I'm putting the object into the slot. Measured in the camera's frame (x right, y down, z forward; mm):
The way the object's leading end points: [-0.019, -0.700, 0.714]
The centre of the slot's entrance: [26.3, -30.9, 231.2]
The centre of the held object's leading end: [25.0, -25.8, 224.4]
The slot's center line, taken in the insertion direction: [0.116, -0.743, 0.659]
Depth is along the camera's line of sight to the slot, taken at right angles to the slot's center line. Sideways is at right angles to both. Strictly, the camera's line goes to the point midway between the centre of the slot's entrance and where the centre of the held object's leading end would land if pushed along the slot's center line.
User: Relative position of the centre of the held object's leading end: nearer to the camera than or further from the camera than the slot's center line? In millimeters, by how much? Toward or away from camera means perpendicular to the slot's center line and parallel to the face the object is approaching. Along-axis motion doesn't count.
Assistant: nearer, 1.7 mm
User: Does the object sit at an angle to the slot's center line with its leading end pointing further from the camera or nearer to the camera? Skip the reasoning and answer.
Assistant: further
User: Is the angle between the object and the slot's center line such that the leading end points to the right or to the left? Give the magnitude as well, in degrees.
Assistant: left, 7.9°
